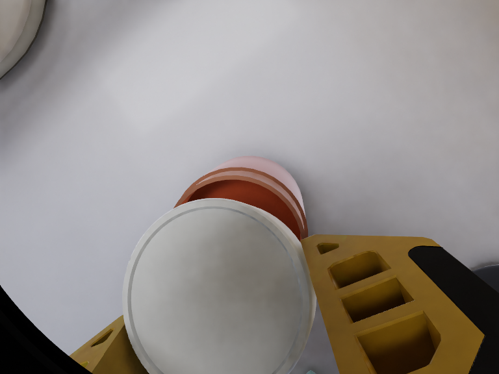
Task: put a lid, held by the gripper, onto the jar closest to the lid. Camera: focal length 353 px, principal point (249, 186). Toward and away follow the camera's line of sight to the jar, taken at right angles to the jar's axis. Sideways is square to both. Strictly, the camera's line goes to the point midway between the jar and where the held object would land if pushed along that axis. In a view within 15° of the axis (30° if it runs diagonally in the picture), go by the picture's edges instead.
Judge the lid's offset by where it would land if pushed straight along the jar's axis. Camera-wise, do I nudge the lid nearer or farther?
nearer
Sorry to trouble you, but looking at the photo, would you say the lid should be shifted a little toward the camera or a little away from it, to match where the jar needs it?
toward
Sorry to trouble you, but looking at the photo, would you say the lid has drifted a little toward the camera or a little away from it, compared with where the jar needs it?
away
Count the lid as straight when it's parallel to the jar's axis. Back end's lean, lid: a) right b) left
b
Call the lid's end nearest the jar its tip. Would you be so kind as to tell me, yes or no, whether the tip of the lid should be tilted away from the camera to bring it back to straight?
No
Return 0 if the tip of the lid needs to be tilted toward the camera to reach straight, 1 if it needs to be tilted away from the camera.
0
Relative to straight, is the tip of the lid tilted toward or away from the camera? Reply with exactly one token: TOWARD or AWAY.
AWAY
